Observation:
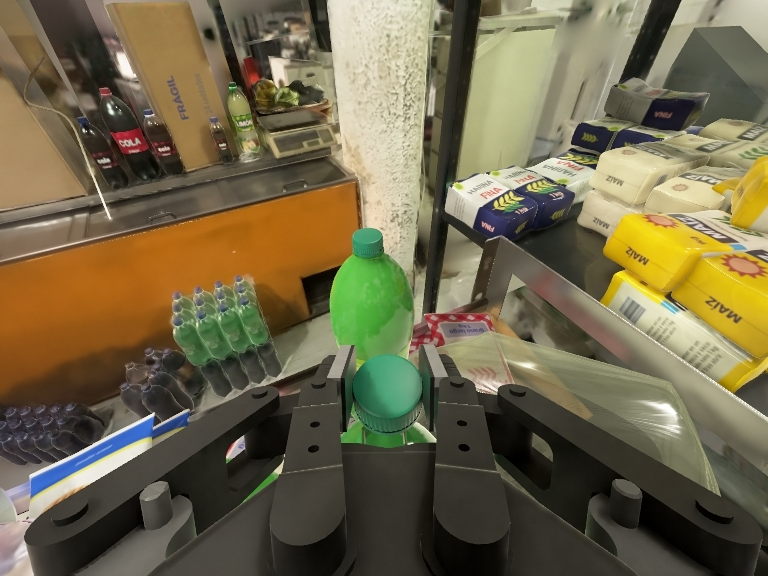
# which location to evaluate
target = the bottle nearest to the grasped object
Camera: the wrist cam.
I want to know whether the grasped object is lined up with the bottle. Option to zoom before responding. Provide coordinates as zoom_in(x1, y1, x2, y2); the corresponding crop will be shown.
zoom_in(320, 340, 490, 510)
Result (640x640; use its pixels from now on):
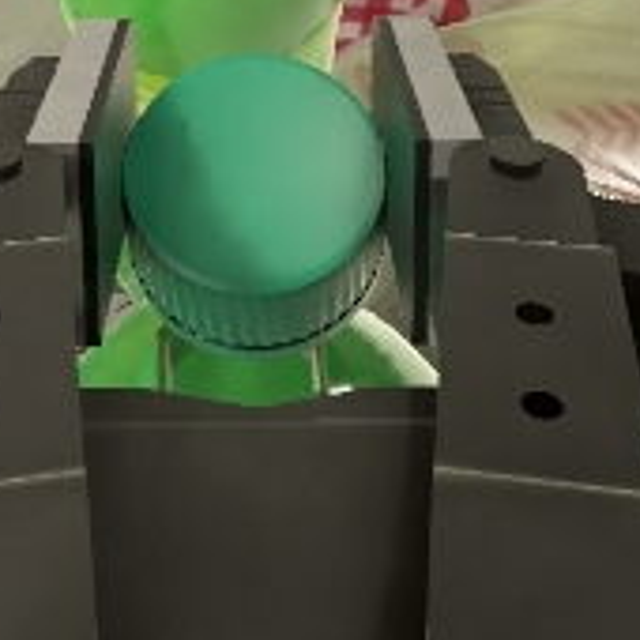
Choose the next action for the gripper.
Swing the grasped object's top 4 degrees away from the camera, pivoting on its leading end. Shift the grasped object 3 mm left. Then push it straight on.
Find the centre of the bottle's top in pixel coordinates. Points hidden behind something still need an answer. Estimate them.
[241, 360]
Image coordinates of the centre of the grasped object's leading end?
[256, 228]
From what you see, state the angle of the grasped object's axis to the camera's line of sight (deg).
26 degrees
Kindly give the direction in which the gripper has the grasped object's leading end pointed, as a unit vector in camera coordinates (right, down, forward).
[0.02, 0.71, 0.71]
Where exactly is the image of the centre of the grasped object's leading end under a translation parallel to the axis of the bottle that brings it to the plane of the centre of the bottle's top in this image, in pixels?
[260, 358]
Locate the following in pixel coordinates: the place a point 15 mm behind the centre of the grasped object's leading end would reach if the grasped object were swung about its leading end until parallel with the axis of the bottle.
[253, 160]
